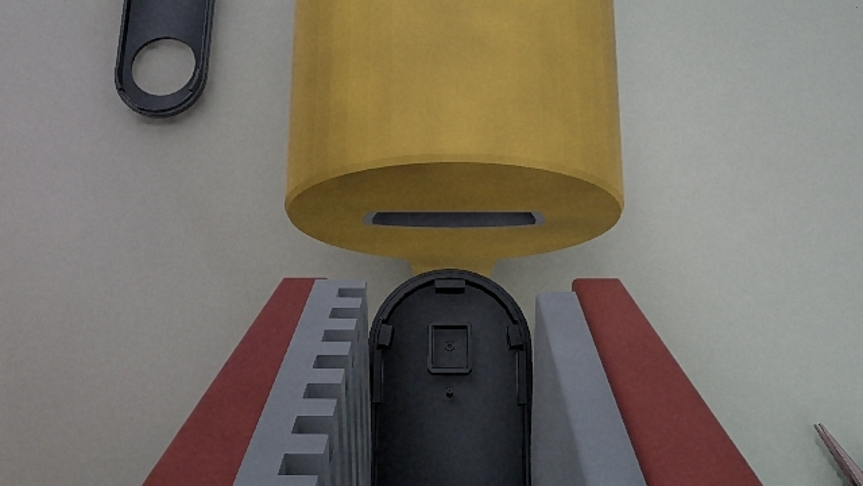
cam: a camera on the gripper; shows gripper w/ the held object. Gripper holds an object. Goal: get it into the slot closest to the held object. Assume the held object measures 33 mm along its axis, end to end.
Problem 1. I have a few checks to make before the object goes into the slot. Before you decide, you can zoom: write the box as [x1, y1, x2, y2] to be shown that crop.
[190, 66, 610, 486]
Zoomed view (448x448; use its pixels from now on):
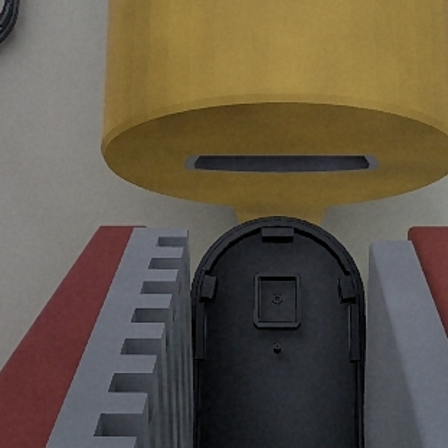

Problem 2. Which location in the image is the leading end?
[277, 215]

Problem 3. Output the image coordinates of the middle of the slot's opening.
[281, 164]

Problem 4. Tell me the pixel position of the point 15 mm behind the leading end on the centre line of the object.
[277, 399]

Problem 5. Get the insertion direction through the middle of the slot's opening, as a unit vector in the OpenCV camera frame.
[0.01, -0.96, 0.27]

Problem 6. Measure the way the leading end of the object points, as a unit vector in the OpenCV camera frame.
[0.01, -0.96, 0.29]

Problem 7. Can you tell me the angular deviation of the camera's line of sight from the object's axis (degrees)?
75°

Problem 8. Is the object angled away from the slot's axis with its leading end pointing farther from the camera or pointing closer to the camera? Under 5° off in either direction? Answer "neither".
neither

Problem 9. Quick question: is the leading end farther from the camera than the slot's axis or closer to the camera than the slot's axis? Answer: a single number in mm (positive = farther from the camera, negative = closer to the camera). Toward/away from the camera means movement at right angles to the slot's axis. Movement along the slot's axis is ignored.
-4.6

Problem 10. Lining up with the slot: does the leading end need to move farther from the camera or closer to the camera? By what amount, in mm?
farther, 4.6 mm
